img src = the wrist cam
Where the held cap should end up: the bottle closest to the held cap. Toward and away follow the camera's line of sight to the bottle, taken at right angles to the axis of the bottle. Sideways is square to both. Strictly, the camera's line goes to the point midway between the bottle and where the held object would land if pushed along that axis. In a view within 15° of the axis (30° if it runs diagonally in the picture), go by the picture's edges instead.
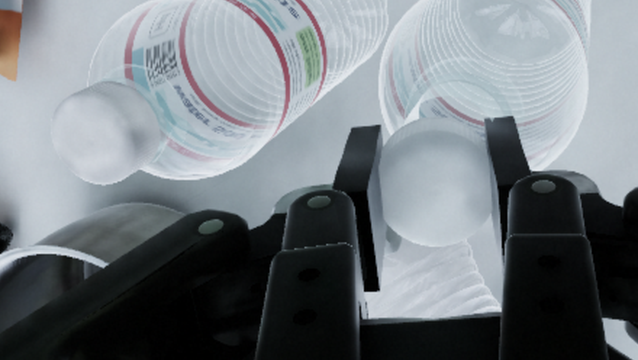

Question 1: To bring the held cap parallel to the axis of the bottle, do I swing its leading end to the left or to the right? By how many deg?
Right, 8.5 degrees
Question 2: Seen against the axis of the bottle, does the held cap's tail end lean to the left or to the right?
Right
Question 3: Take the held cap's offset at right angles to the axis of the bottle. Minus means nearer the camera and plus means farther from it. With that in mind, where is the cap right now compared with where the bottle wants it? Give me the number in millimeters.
+6.3 mm
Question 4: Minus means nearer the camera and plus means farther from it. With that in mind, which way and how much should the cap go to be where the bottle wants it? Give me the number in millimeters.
-6.3 mm
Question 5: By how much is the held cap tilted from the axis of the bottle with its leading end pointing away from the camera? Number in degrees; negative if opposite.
10.2
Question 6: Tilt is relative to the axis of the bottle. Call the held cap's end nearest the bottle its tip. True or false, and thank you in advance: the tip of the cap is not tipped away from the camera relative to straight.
False
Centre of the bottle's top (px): (458, 127)
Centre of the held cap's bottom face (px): (435, 173)
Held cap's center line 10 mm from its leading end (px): (435, 188)
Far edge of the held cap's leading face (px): (411, 224)
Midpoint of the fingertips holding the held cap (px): (434, 157)
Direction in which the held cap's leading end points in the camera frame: [0.03, -0.19, 0.98]
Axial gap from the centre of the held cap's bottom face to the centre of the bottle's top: 16.1 mm
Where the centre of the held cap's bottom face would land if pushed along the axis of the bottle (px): (448, 147)
